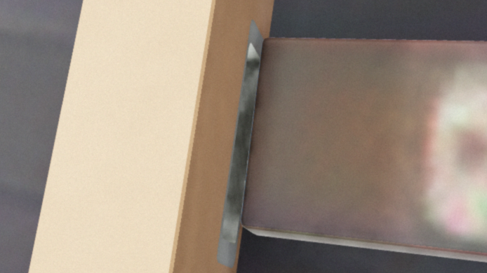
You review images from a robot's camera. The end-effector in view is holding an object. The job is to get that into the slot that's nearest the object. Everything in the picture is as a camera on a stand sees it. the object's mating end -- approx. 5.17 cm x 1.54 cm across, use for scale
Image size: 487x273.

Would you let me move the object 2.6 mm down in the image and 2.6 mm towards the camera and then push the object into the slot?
Yes. It's already straight, so go ahead.
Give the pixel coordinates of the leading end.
(255, 134)
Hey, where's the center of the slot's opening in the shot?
(242, 143)
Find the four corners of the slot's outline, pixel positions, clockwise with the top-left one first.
(249, 40), (261, 60), (235, 245), (221, 237)
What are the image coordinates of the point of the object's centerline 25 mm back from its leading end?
(351, 141)
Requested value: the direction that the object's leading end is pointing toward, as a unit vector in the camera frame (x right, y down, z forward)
[-0.92, -0.06, 0.39]
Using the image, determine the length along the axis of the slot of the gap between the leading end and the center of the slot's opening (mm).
2.6
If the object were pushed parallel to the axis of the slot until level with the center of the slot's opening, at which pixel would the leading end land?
(245, 134)
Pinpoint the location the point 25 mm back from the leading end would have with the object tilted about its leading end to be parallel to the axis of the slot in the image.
(351, 143)
